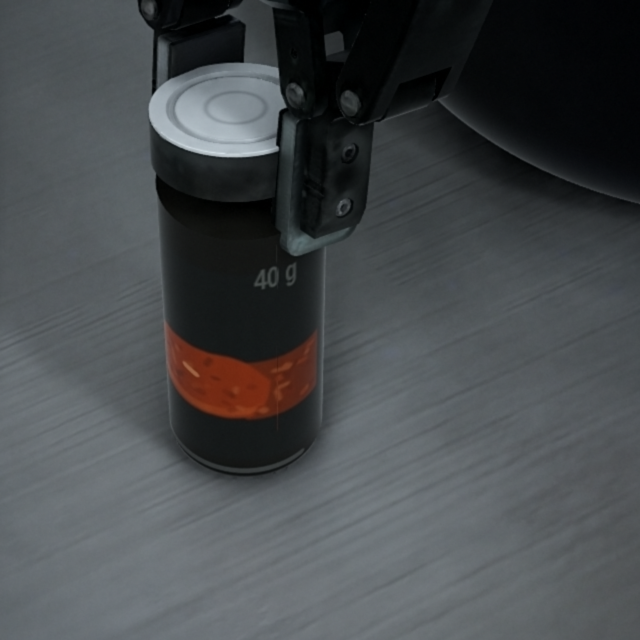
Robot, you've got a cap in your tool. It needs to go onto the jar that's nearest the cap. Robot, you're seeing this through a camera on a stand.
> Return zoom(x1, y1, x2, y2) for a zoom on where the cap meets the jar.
zoom(20, 0, 400, 380)
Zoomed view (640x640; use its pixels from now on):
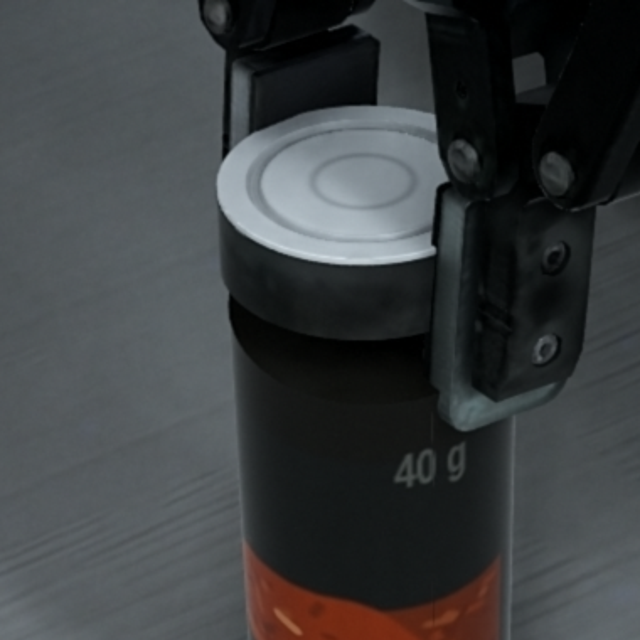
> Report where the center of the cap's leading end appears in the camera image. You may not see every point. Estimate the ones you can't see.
[364, 259]
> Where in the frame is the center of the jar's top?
[372, 300]
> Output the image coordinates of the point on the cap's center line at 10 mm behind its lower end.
[363, 198]
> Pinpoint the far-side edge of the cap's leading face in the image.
[362, 183]
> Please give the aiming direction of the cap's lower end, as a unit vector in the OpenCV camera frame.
[-0.01, 0.80, 0.60]
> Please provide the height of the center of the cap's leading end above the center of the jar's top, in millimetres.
4
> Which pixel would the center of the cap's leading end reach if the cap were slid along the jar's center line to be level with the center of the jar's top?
[365, 279]
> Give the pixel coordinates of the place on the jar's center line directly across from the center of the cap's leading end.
[372, 280]
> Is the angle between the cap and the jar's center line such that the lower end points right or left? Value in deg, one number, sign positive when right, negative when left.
0
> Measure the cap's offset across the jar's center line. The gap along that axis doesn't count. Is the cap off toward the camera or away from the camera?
away from the camera
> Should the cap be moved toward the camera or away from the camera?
toward the camera
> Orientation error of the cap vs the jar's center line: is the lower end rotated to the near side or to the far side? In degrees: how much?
10 degrees to the near side
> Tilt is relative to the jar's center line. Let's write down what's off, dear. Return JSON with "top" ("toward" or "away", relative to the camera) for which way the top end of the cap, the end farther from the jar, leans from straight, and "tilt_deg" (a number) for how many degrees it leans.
{"top": "away", "tilt_deg": 10}
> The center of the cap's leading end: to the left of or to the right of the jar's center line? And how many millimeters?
1 mm left
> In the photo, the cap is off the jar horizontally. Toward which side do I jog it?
The right side
